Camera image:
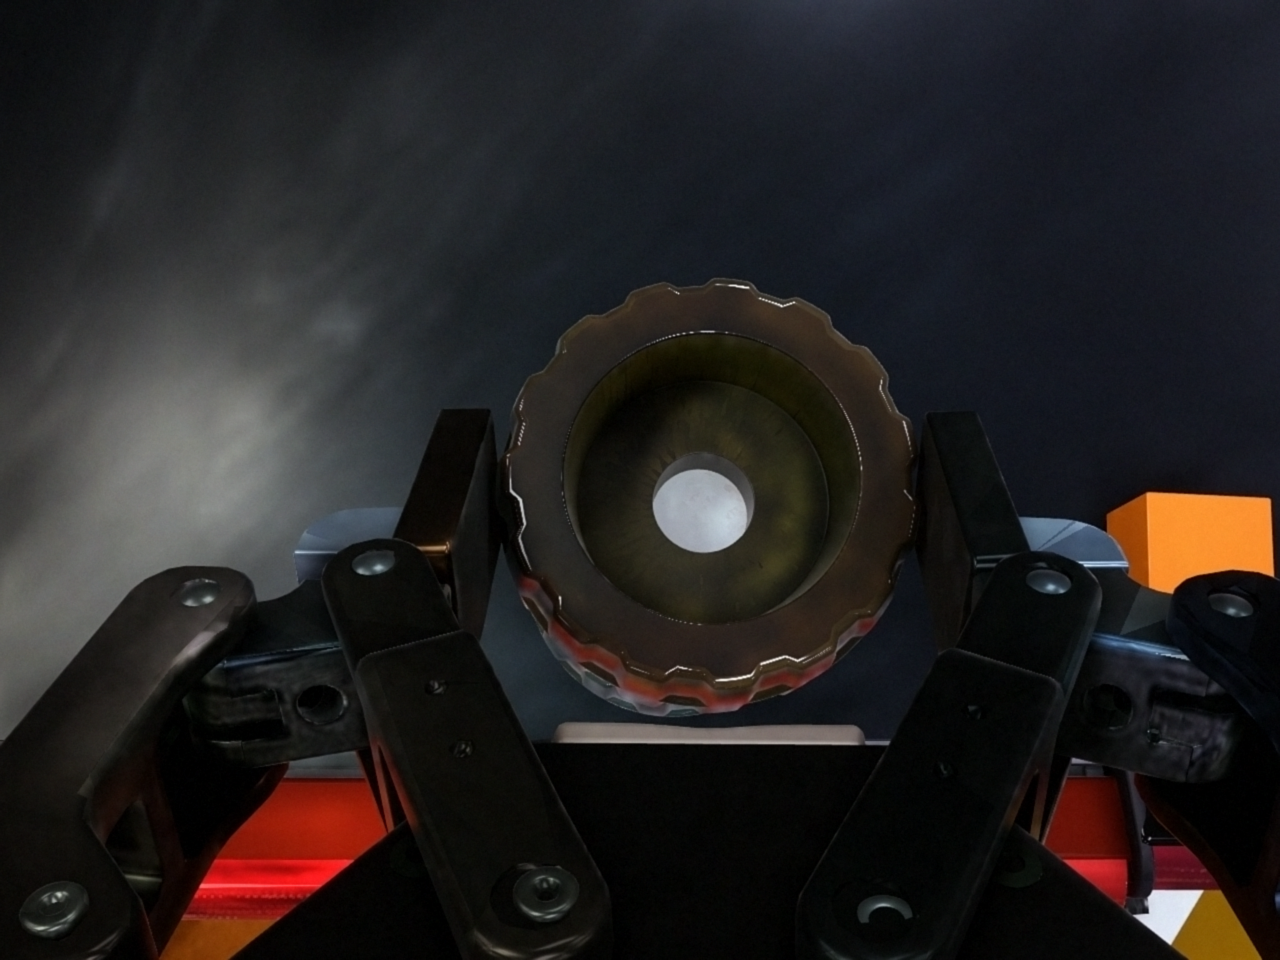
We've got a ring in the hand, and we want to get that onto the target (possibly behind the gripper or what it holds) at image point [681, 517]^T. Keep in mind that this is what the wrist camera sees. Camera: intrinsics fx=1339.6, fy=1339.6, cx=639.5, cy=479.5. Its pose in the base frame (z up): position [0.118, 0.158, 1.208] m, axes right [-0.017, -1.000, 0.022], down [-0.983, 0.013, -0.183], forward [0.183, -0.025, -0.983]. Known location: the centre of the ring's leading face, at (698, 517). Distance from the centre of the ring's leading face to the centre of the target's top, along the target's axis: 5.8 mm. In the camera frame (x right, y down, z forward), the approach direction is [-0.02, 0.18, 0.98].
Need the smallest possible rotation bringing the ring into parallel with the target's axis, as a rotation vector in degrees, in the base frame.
[0, -2, 0]

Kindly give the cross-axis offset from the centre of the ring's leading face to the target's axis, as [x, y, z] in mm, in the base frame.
[0.9, 2.5, 0.0]

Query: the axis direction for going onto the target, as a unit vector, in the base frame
[0.00, 0.00, -1.00]

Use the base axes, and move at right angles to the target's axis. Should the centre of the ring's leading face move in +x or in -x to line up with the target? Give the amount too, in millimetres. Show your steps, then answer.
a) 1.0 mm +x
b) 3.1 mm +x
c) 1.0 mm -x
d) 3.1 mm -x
Move right ≈ -2.5 mm, along [-0.02, -1.00, 0.00]
Move down in the image ≈ -0.9 mm, along [-1.00, 0.02, 0.00]
x: -2.5 × -0.02 + -0.9 × -1.0 = 1.0 mm
Final answer: a

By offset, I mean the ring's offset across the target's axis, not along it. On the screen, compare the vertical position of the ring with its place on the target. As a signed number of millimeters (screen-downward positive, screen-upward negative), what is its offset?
+0.9 mm

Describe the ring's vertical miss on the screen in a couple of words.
Too far down

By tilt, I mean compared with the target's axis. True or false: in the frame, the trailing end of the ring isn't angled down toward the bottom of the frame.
True

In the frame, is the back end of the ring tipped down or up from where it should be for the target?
up

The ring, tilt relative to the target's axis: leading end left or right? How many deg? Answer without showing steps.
0°

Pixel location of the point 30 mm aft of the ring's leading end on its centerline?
(711, 477)

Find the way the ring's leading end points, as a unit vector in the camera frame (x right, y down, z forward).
[-0.01, 0.21, 0.98]

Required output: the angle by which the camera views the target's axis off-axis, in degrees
9°

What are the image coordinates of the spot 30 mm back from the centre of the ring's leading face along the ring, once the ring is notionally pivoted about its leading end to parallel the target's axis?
(713, 483)

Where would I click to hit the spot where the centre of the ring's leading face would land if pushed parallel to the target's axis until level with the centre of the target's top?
(696, 522)
